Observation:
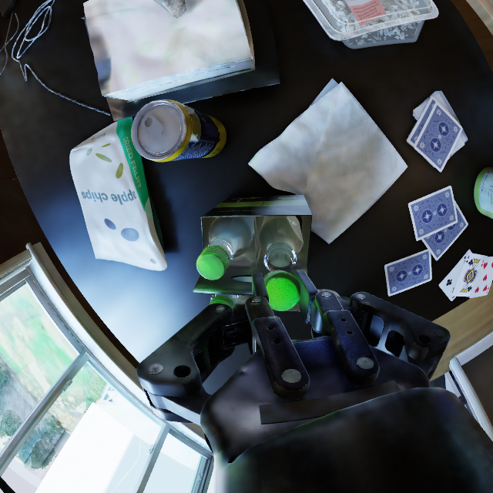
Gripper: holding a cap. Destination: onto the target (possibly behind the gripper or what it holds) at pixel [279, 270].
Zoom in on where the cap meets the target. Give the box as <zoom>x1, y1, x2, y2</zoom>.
<zoom>220, 220, 320, 320</zoom>
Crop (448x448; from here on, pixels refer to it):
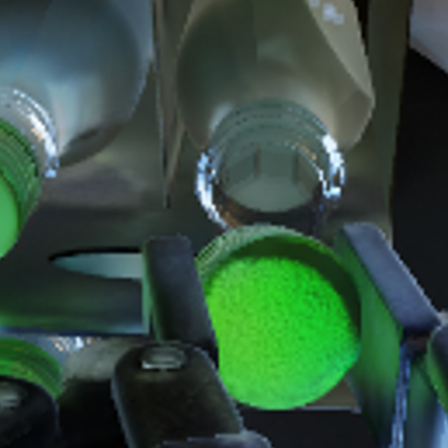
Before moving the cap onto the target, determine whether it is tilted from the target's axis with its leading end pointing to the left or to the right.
Left
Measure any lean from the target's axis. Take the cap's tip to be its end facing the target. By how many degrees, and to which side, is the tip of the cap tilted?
11° to the left
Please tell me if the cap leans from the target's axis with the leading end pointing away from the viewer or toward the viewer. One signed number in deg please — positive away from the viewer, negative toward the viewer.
24
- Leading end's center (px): (260, 306)
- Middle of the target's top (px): (267, 225)
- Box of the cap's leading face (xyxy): [178, 224, 340, 387]
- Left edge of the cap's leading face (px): (178, 303)
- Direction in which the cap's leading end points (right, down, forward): [-0.05, 0.03, 1.00]
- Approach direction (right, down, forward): [0.15, -0.37, 0.92]
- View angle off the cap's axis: 13 deg
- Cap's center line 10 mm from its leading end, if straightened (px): (258, 341)
